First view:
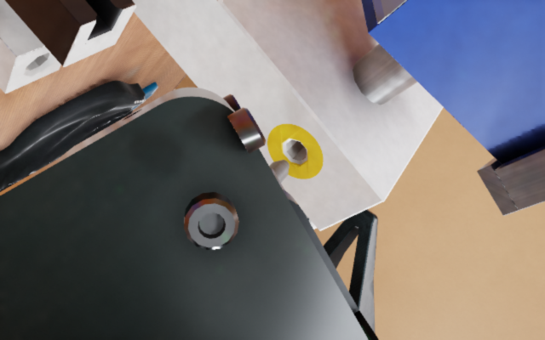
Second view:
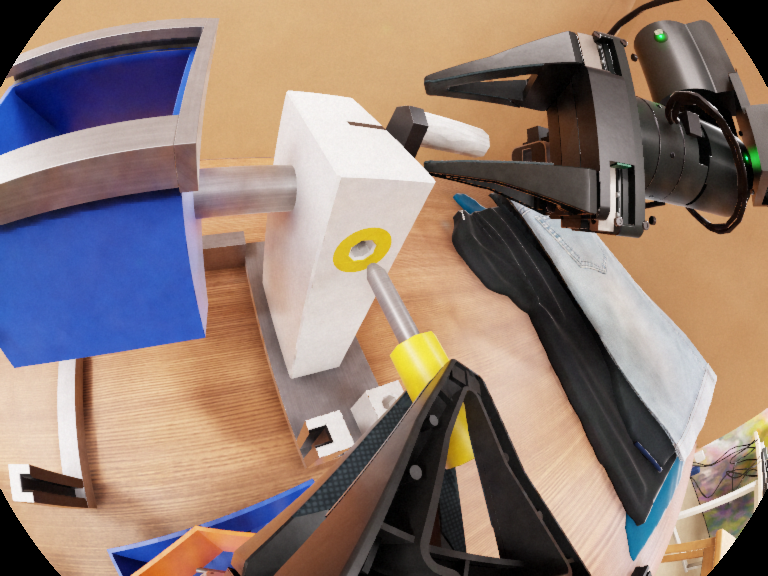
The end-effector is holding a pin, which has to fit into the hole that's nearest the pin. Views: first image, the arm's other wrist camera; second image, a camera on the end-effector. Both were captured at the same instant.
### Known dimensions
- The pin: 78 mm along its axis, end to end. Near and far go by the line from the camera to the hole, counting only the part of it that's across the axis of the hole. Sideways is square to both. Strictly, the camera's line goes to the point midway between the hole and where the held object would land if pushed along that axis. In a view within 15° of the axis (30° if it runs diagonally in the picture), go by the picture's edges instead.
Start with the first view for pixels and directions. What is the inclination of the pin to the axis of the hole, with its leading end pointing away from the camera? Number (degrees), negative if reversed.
+2
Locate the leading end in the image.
(285, 163)
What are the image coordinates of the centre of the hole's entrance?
(294, 152)
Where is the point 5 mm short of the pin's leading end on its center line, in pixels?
(278, 170)
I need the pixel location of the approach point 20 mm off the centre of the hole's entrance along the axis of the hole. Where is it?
(269, 178)
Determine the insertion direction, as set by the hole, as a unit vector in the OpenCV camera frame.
[0.52, -0.52, 0.68]
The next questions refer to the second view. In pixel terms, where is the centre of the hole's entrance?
(362, 251)
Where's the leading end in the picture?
(371, 265)
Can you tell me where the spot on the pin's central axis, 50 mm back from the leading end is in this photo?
(431, 380)
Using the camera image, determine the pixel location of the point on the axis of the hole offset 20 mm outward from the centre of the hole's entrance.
(383, 288)
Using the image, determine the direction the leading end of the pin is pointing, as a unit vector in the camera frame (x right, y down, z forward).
[-0.40, -0.77, 0.50]
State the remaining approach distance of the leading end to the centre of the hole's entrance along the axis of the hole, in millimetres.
8.7 mm
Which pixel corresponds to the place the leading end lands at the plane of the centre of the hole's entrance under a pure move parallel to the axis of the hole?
(362, 250)
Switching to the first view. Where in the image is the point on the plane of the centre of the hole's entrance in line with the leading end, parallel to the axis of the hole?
(295, 153)
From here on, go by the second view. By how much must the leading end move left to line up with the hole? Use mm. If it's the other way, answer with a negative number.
+0.2
